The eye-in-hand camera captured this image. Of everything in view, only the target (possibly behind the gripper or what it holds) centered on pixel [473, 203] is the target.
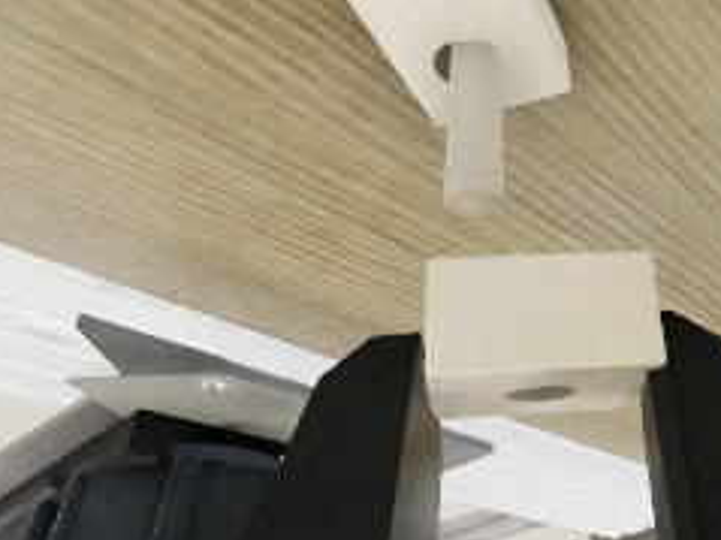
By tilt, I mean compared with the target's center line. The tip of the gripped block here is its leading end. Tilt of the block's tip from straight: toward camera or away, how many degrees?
Toward, 11.2°
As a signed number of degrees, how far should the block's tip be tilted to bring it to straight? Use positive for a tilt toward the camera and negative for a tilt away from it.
-11.2°
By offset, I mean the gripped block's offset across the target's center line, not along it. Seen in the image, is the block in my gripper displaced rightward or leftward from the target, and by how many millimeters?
Rightward, 8.8 mm
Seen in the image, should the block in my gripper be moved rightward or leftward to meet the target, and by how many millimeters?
Leftward, 8.8 mm
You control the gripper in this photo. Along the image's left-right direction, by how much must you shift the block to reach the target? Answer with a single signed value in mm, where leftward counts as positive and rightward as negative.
+8.8 mm
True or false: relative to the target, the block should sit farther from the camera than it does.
False
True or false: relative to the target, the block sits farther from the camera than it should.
True
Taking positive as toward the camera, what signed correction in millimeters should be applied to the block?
+3.4 mm
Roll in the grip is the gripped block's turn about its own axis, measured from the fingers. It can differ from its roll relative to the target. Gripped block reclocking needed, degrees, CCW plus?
+8.7°
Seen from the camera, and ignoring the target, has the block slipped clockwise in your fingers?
Yes
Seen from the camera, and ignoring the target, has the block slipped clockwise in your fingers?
Yes
